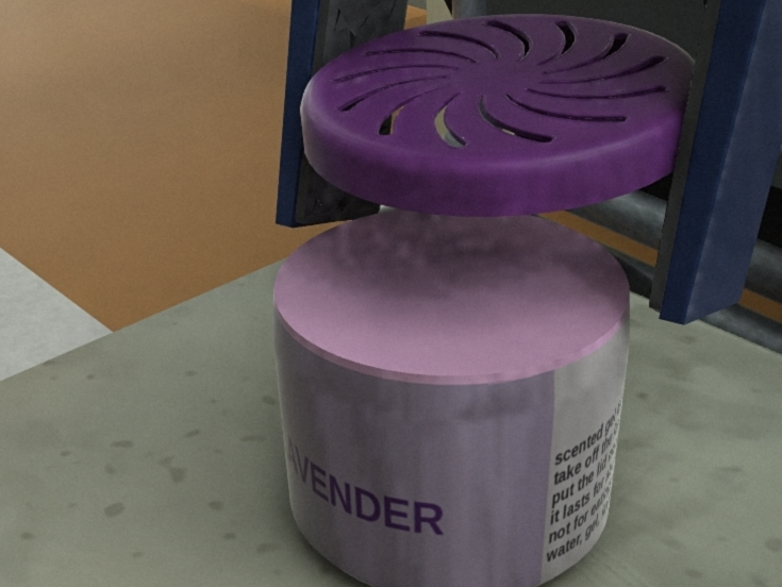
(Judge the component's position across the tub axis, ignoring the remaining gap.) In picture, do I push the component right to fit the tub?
No
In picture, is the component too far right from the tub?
Yes
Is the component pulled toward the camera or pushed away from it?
pushed
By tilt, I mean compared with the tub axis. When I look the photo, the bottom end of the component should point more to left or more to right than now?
left
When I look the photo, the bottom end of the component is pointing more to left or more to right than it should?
right
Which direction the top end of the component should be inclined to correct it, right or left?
It should be inclined to the right.
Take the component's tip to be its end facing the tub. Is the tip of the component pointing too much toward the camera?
No
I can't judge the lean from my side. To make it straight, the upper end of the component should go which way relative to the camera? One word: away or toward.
away
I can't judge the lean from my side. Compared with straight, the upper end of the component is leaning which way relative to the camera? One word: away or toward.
toward
